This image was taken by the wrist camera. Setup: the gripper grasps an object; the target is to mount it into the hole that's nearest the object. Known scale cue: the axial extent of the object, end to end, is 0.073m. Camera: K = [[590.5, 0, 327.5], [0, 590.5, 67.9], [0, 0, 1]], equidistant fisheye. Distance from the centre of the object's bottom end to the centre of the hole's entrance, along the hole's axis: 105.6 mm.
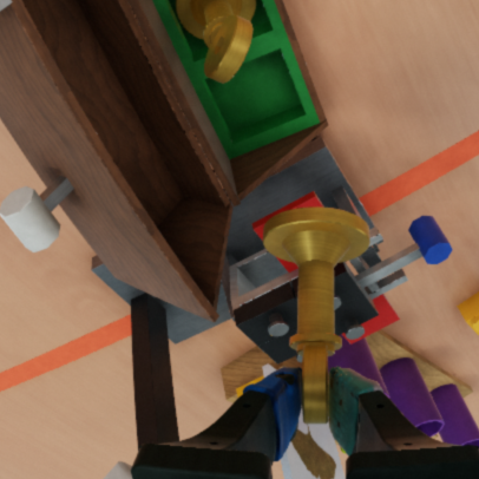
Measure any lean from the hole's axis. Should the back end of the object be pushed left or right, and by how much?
Right, 18°

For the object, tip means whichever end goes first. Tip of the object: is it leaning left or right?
Right.

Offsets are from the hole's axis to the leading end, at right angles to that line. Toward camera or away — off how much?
1.8 mm away from the camera.

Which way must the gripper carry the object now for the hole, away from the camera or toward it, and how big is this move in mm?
Toward the camera, 1.8 mm.

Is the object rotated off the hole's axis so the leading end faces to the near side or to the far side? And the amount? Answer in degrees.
Near side, 19°

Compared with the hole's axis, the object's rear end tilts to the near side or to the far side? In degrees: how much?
Far side, 19°
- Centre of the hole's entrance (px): [255, 98]
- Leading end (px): [316, 230]
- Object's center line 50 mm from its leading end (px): [315, 359]
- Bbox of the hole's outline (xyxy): [201, 47, 306, 144]
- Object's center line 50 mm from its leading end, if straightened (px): [355, 331]
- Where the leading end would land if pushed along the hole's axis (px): [267, 97]
